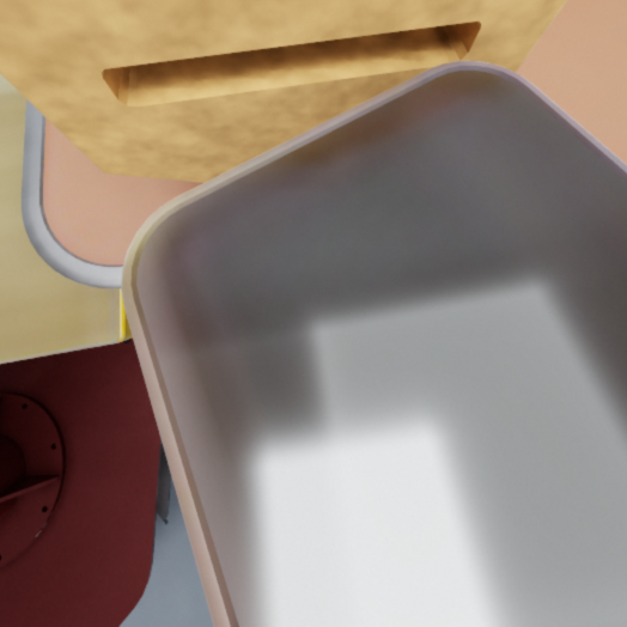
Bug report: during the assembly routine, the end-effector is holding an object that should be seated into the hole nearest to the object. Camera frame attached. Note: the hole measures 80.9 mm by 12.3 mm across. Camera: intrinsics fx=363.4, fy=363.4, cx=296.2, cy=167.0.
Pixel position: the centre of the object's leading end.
[311, 140]

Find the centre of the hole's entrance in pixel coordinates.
[297, 66]

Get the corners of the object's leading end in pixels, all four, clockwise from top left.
[140, 209], [455, 51], [440, 88], [166, 229]

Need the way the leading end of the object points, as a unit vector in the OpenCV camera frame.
[-0.47, -0.76, 0.45]

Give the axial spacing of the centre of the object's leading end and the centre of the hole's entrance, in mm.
19.7 mm

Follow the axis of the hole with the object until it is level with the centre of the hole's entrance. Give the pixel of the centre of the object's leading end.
[295, 66]

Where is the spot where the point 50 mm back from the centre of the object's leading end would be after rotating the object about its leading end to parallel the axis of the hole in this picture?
[379, 460]

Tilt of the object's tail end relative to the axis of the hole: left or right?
right

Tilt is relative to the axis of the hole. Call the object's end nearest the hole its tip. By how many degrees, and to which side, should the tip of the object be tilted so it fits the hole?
19.1° to the right

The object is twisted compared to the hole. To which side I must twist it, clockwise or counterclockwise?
Clockwise

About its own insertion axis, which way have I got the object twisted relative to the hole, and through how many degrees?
Counterclockwise, through 4.1 degrees.

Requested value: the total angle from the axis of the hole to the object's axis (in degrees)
19.2°
